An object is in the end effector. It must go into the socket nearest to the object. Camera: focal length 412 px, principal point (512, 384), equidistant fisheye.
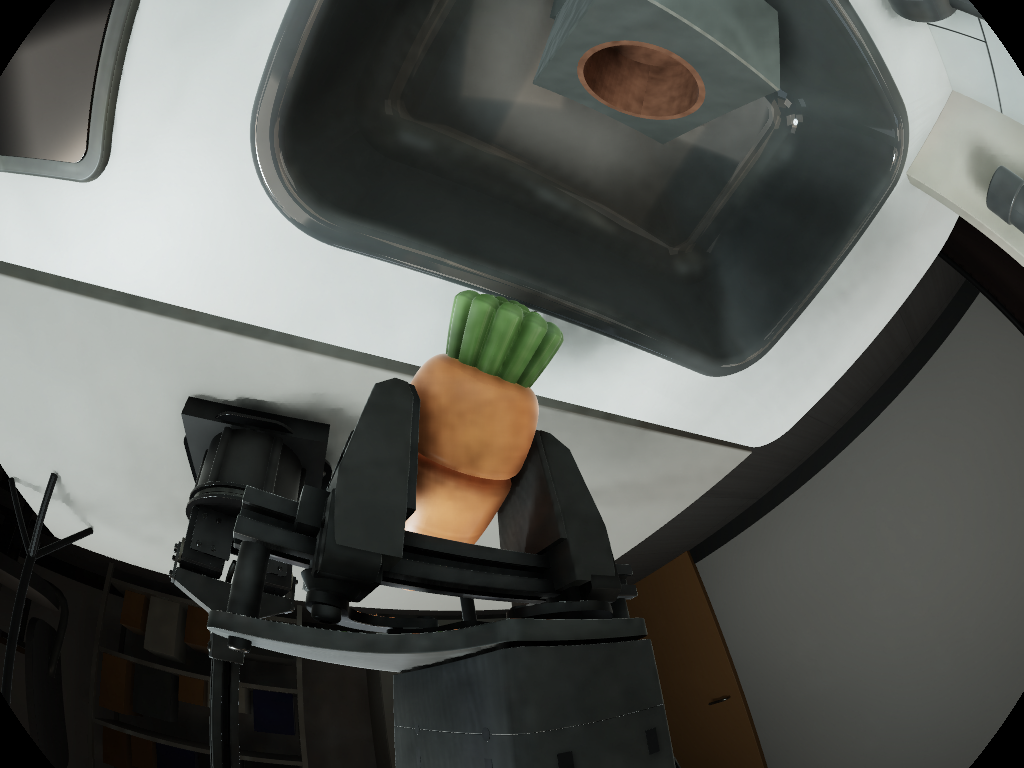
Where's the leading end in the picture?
(516, 301)

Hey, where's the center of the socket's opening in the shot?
(640, 83)

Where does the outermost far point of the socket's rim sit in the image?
(630, 112)

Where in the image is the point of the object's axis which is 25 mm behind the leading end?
(481, 386)

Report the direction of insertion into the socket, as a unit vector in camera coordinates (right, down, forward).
[0.26, -0.96, -0.12]

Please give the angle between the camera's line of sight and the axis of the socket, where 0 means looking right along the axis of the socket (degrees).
52

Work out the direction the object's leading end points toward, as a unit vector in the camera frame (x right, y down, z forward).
[0.39, -0.92, -0.07]

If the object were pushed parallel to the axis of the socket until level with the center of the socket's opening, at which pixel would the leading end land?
(582, 69)

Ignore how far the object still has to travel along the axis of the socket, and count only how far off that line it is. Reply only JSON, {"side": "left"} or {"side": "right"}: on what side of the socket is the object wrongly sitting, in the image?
{"side": "left"}

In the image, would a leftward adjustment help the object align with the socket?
No

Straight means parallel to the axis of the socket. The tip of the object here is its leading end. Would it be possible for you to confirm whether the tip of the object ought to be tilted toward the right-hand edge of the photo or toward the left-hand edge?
It ought to be tilted toward the left-hand edge.

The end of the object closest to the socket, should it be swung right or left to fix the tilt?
It should be swung left.

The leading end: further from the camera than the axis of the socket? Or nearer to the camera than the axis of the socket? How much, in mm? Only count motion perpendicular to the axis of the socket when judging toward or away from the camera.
0.4 mm further

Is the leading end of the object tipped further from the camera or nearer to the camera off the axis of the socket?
further

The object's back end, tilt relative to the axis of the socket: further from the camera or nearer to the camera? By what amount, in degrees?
3° nearer

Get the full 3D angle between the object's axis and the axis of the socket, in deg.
8
